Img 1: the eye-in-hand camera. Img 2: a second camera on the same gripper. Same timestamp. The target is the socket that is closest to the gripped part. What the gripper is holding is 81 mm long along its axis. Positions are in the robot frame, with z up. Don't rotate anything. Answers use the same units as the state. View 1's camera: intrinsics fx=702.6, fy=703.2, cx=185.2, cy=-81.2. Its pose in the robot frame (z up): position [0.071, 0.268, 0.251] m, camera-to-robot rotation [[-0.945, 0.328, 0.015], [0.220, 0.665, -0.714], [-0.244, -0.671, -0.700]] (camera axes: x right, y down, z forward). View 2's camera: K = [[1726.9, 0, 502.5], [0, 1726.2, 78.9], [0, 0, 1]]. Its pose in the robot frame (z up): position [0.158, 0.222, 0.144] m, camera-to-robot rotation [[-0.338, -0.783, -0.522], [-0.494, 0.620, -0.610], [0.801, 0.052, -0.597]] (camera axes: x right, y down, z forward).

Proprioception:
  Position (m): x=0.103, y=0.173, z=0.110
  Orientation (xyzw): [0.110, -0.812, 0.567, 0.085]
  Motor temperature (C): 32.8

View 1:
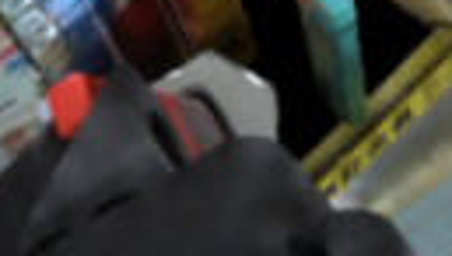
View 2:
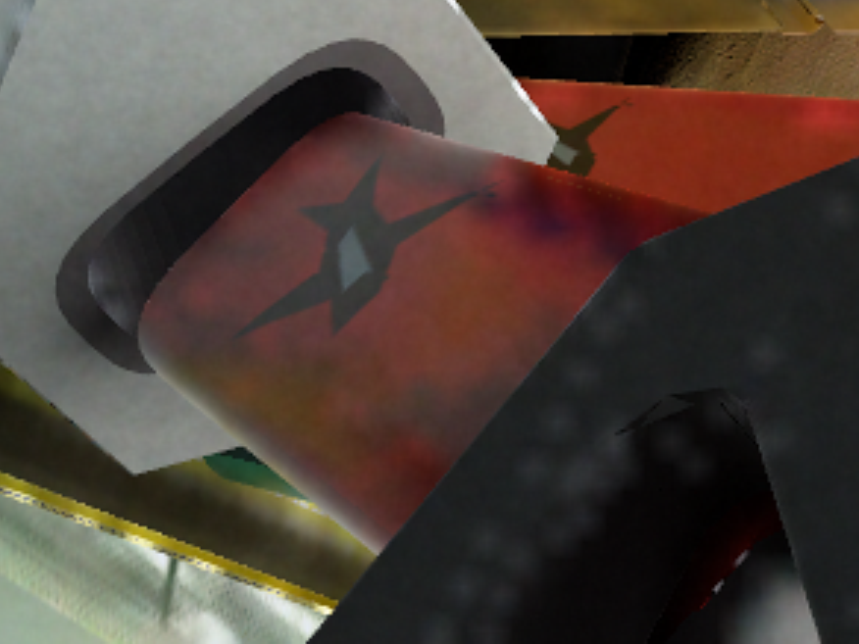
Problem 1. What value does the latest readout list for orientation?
[0.110, -0.812, 0.567, 0.085]
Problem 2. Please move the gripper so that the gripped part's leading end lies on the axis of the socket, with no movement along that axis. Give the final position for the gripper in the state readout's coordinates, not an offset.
x=0.103, y=0.173, z=0.110
